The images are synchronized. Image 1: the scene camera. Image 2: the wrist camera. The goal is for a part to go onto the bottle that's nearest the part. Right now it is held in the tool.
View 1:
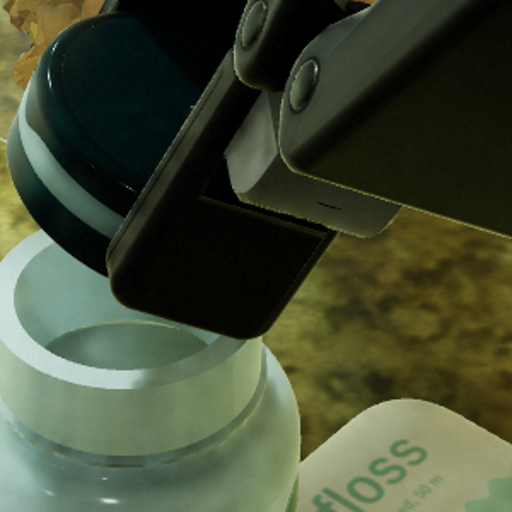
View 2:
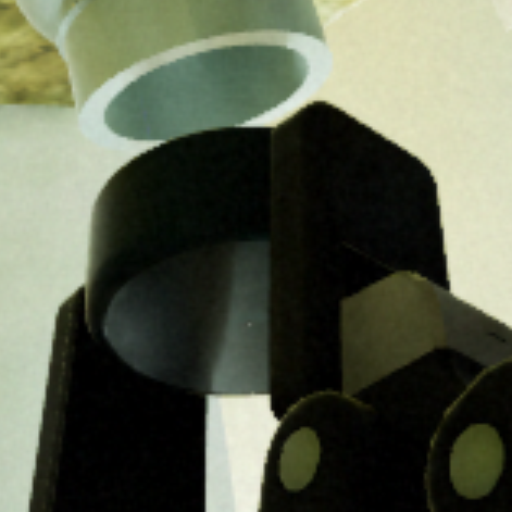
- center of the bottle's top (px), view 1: [124, 293]
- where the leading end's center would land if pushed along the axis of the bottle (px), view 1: [152, 307]
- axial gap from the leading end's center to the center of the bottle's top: 21 mm
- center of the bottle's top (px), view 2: [208, 97]
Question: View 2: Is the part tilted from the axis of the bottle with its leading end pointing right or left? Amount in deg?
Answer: 10 degrees right
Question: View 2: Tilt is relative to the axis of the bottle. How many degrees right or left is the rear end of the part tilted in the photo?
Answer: 10° left.
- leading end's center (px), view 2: [243, 222]
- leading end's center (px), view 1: [152, 189]
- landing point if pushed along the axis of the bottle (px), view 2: [205, 84]
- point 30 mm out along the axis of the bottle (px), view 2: [265, 301]
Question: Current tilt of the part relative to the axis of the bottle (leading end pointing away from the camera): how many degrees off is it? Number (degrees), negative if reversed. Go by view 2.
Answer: +19
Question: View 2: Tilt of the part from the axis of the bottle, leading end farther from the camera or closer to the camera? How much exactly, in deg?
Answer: 19 degrees farther
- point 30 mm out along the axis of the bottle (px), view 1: [122, 117]
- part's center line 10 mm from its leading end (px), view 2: [247, 290]
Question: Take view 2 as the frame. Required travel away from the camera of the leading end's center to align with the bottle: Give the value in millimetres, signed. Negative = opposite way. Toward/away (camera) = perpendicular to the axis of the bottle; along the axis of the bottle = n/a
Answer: +5
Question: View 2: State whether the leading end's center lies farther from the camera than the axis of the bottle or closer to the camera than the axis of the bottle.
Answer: closer
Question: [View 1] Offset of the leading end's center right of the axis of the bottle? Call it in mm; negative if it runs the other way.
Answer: +4
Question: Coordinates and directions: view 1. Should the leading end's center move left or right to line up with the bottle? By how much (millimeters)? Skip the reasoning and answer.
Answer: 4 mm left
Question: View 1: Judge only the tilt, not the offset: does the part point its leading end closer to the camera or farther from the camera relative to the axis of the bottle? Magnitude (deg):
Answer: 3 degrees farther
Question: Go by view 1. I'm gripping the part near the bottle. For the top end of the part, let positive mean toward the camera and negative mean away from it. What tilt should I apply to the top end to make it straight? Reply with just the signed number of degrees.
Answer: -3
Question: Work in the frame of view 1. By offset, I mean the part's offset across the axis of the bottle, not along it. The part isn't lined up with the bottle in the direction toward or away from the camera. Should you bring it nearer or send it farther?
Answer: Farther
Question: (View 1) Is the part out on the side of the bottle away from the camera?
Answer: No
